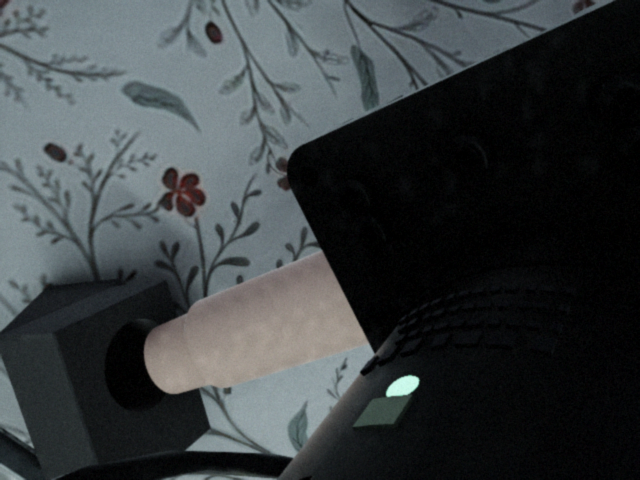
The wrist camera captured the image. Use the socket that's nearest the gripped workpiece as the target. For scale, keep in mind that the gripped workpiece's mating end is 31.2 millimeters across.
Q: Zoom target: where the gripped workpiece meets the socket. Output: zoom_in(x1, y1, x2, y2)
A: zoom_in(60, 160, 380, 480)
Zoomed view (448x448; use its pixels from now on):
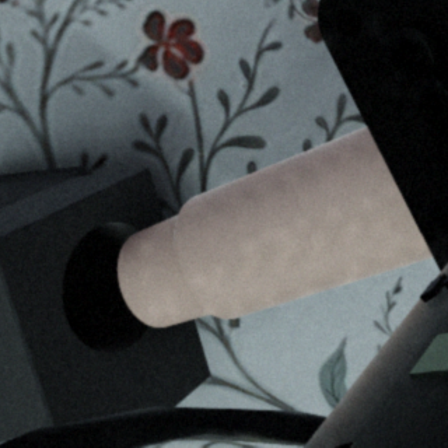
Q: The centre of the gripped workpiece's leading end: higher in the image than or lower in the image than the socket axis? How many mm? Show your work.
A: Leading end at (149,280), socket at (114,286)
Gap along the axis ≈ 6.3 mm
Pushed straight in, it lands at (132,280)
Its miss has a component of 5.3 px toward the top of the picture
Scale that way ≈ 4.02 px/mm
Offset = 5.3 / 4.02 = 1.3 mm
Final answer: 1.3 mm higher
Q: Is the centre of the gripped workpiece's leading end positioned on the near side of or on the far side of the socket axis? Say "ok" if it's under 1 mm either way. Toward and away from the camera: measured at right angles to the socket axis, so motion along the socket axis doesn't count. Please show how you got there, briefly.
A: Leading end at (149,280), socket at (114,286)
Gap along the axis ≈ 6.3 mm
Pushed straight in, it lands at (132,280)
Its miss has a component of 16.9 px to the far side
Scale that way ≈ 3.01 px/mm
Offset = 16.9 / 3.01 = 5.6 mm
Final answer: far side
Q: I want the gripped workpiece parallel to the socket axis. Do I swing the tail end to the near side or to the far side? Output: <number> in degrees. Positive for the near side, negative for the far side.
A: 6
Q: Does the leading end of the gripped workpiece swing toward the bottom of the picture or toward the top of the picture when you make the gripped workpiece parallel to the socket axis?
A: up
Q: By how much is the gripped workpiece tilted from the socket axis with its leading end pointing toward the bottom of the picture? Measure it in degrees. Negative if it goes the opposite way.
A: 14
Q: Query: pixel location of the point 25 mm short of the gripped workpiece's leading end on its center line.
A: (229,251)
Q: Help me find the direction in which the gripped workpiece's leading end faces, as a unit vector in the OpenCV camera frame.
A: [-0.87, 0.35, 0.35]
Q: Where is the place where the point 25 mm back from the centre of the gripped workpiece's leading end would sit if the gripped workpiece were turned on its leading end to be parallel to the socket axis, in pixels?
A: (225,277)
